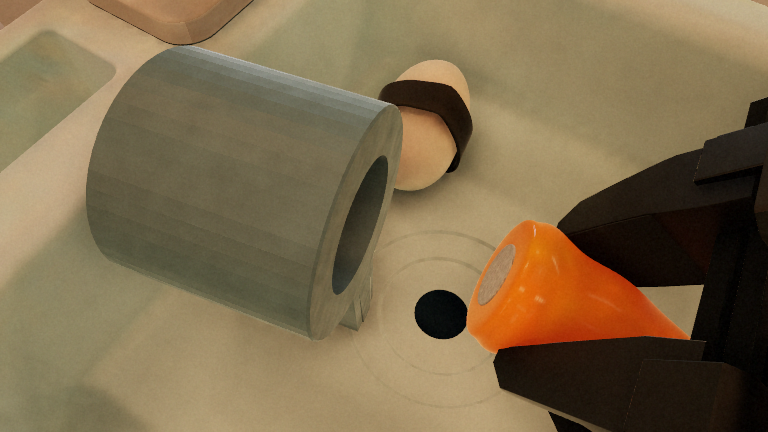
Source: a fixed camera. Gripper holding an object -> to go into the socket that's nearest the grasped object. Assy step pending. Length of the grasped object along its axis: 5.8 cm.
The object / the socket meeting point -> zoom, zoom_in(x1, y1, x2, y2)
zoom_in(280, 2, 710, 432)
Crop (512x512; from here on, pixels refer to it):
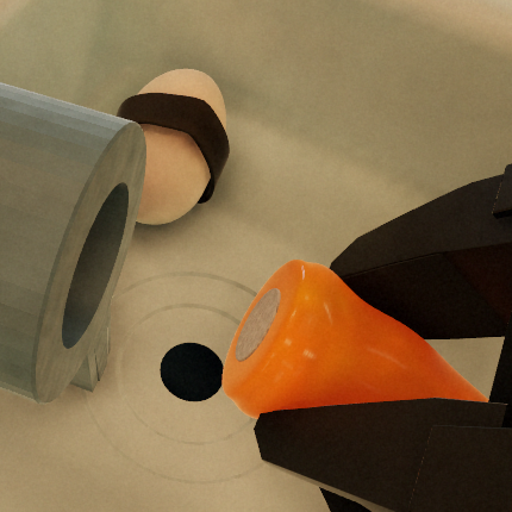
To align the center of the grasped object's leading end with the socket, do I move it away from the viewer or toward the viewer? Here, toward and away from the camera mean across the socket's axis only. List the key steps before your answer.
Leading end at (256, 323), socket at (97, 265)
Gap along the axis ≈ 33.1 mm
Pushed straight in, it lands at (98, 269)
Its miss has a component of 2.0 px away from the viewer
Scale that way ≈ 1.02 px/mm
Offset = 2.0 / 1.02 = 2.0 mm
Answer: Toward
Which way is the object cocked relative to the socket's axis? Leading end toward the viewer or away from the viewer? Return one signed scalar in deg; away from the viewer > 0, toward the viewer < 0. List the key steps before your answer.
If it were straight, the object would be seen about 93° from end-on
It's seen about 106° from end-on
Its rear end leans 106 - 93 = 13° away from the viewer, so its leading end points toward the viewer
Answer: -13
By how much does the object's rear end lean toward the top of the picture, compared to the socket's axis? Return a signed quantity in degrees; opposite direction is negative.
-10
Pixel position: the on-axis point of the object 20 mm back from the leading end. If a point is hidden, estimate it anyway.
(344, 371)
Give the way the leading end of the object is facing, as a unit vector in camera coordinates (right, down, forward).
[-0.88, -0.48, -0.04]
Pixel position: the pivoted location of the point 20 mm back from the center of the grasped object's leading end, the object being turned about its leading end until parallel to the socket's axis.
(358, 358)
